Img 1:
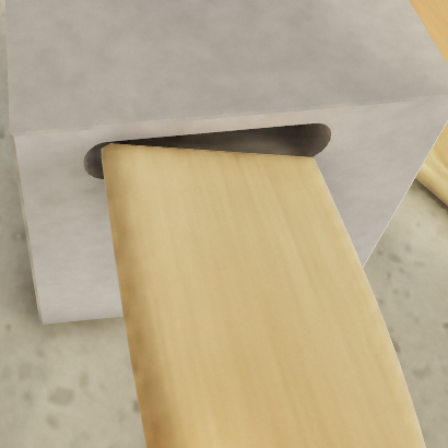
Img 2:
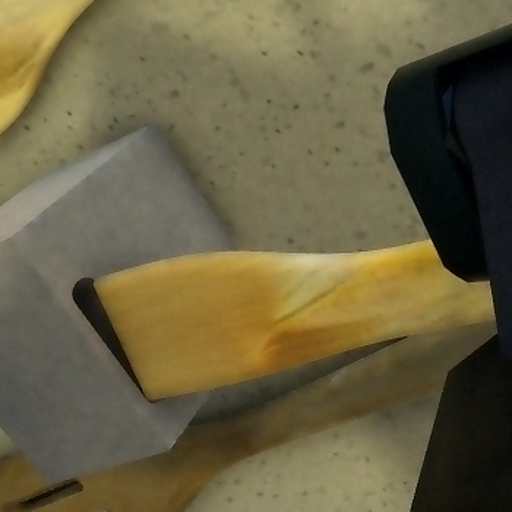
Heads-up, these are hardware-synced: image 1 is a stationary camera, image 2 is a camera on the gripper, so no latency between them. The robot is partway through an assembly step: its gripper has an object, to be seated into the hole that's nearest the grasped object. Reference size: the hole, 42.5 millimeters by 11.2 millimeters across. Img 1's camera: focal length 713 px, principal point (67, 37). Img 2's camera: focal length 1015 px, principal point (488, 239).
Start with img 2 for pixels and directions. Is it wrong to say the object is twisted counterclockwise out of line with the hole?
Yes
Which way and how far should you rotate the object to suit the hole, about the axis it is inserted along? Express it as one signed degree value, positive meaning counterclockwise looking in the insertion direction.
+13°
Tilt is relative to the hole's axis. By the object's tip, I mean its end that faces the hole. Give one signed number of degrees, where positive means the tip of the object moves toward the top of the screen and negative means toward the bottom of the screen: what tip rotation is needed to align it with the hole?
-3
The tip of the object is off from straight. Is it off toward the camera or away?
away
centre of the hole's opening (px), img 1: (207, 152)
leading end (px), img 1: (209, 155)
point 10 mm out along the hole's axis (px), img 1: (220, 203)
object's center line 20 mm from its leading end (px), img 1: (241, 255)
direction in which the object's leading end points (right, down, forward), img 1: [-0.08, -0.61, 0.79]
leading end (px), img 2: (123, 339)
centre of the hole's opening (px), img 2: (122, 341)
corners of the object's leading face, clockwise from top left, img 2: (88, 282), (102, 275), (158, 395), (144, 403)
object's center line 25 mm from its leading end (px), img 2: (183, 324)
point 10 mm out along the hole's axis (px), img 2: (148, 332)
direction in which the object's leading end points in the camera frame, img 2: [-0.83, 0.22, 0.52]
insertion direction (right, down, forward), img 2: [-0.87, 0.29, 0.39]
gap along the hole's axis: 0.7 mm
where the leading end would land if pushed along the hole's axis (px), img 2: (122, 340)
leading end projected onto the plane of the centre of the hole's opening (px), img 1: (208, 152)
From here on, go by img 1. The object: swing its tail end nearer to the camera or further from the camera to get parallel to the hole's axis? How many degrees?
further, 8°
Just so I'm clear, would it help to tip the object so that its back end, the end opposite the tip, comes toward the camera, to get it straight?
No
